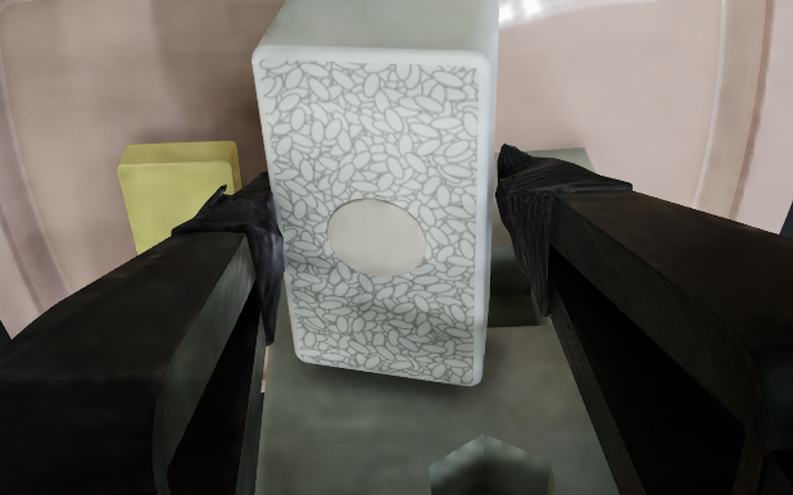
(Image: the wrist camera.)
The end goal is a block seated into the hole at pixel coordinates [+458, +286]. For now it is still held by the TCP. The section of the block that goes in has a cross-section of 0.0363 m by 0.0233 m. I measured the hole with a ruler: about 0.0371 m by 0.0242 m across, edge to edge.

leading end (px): x=396, y=332
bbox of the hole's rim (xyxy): [371, 244, 556, 333]
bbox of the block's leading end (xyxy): [298, 281, 488, 391]
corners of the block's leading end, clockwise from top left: x=325, y=281, x=488, y=299, x=479, y=391, x=298, y=366
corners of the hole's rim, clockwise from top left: x=371, y=253, x=532, y=244, x=556, y=324, x=375, y=333
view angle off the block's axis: 41.9 degrees
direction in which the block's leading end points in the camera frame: [0.09, 0.85, 0.51]
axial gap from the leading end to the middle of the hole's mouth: 2.9 mm
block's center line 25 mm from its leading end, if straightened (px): x=390, y=238
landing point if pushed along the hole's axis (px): x=396, y=341
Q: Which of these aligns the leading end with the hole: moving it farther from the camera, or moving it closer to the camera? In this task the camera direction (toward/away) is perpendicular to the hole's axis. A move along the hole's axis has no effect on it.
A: farther
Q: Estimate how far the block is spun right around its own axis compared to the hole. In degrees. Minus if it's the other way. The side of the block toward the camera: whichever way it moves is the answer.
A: -12.7
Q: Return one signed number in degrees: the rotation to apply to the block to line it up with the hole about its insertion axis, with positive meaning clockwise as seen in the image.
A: -12.7
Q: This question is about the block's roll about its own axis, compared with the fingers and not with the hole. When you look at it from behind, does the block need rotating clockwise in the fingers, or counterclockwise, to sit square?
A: counterclockwise
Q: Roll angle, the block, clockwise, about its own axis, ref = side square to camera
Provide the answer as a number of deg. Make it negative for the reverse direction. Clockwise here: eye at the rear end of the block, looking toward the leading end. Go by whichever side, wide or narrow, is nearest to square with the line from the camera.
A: 12.2
